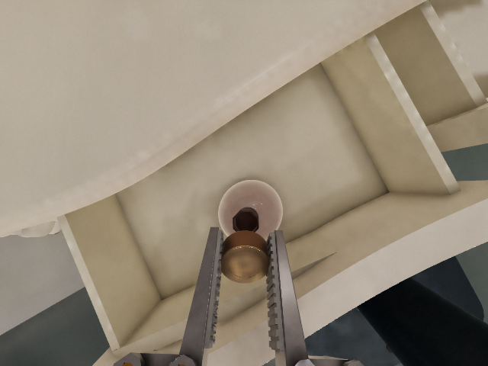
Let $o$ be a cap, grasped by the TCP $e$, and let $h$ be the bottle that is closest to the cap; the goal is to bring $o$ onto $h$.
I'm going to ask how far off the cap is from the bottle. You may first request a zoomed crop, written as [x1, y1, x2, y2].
[180, 190, 290, 300]
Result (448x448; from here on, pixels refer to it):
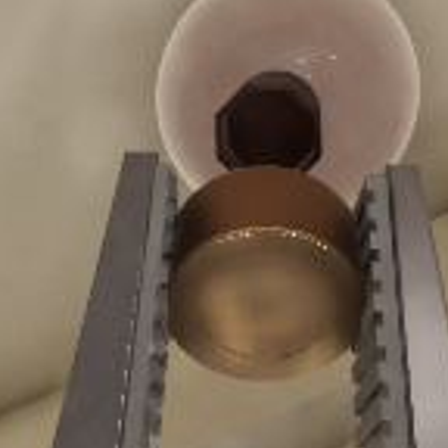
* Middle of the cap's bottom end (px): (264, 238)
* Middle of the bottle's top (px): (267, 136)
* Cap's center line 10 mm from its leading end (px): (265, 287)

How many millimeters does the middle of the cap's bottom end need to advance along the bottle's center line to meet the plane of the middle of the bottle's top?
Can't tell exactly from nearly end-on: about 35 to 53 mm. A side view would settle it.
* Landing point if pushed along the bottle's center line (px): (280, 177)

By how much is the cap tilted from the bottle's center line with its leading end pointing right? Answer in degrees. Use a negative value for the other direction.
-5

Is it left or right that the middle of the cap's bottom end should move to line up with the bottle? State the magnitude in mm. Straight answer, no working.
Left, 2.7 mm

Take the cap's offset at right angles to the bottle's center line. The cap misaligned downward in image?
Yes

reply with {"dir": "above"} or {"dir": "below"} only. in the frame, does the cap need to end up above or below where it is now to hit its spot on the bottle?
{"dir": "above"}

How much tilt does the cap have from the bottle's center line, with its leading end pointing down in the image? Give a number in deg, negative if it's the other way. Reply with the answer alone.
-25

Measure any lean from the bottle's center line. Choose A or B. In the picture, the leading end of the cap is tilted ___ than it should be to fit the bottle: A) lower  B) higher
B
